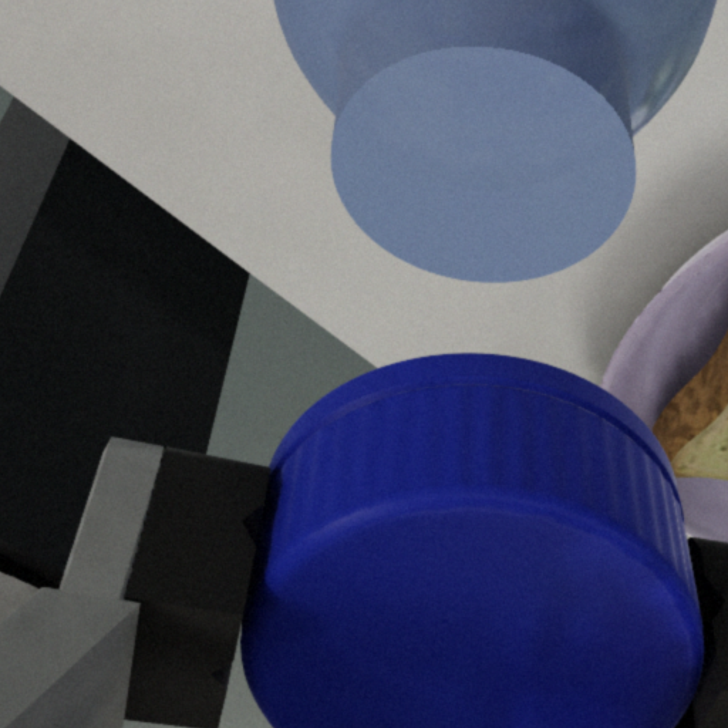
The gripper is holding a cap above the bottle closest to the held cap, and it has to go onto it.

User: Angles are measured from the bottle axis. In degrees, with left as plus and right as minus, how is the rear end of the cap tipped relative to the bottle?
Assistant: -2°
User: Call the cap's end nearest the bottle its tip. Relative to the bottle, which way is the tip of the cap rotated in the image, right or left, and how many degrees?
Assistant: Left, 2 degrees
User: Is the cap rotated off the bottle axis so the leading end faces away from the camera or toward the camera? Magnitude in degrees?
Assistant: 12° away
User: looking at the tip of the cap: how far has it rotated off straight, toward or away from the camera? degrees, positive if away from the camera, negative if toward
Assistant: +12°
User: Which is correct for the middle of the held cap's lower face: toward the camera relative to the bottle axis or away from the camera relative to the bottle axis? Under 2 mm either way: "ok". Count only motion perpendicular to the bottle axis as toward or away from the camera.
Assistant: away
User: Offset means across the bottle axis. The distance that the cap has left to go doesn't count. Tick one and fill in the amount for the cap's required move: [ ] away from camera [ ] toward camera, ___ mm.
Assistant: Toward camera, 13.6 mm
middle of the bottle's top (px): (482,174)
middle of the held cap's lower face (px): (469,517)
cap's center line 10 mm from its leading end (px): (470,597)
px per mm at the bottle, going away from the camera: 6.8
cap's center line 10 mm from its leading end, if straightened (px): (465,612)
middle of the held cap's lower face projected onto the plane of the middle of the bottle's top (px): (481,261)
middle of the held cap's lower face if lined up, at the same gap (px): (469,429)
